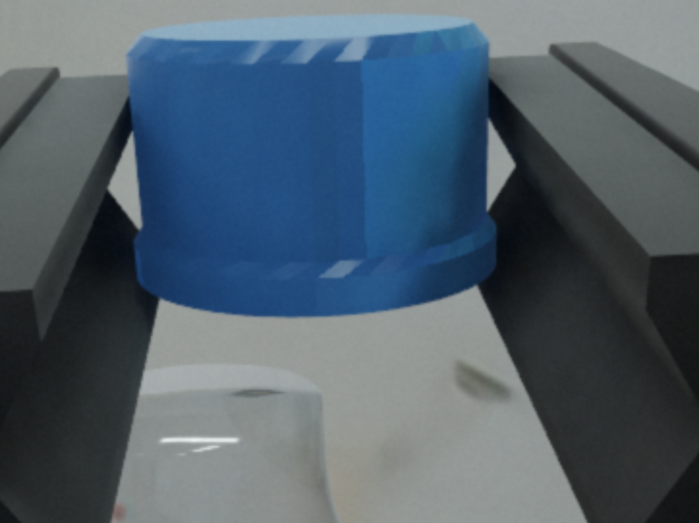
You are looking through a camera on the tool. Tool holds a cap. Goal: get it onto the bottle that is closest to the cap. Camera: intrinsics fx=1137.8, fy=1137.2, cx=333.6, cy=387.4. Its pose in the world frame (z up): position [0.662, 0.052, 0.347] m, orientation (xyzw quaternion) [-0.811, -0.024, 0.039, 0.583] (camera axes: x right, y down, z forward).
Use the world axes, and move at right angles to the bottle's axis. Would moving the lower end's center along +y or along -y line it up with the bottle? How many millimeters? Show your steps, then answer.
Move right ≈ -12.6 mm, along [0.99, 0.17, 0.00]
Move farther from the camera ≈ 6.3 mm, along [-0.17, 0.99, 0.00]
y: -12.6 × 0.17 + 6.3 × 0.99 = 4.1 mm
So: 4.1 mm +y

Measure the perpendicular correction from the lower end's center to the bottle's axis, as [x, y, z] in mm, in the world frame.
[-13.5, 4.1, 0.0]

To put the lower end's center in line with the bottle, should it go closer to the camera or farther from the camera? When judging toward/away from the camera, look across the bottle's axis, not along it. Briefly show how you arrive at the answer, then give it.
Lower end at (316,263), bottle at (193,401)
Gap along the axis ≈ 14.9 mm
Pushed straight on, it lands at (322,414)
Its miss has a component of 21.2 px closer to the camera
Scale that way ≈ 3.36 px/mm
Offset = 21.2 / 3.36 = 6.3 mm
So: farther

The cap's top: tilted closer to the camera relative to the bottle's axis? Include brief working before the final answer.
If it were straight, the cap would be seen about 78° from end-on
It's seen about 75° from end-on
Its top leans 78 - 75 = 3° closer to the camera, so its lower end points farther from the camera
So: yes

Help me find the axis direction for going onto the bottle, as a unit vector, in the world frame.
[0.00, 0.00, -1.00]

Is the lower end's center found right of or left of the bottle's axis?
right

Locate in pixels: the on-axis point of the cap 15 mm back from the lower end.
(309,96)

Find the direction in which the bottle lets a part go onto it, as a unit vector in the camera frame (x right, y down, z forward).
[0.04, 0.95, 0.32]

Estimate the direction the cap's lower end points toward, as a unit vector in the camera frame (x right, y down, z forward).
[0.03, 0.93, 0.37]

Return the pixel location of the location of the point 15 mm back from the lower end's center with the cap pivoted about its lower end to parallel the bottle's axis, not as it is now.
(309,95)
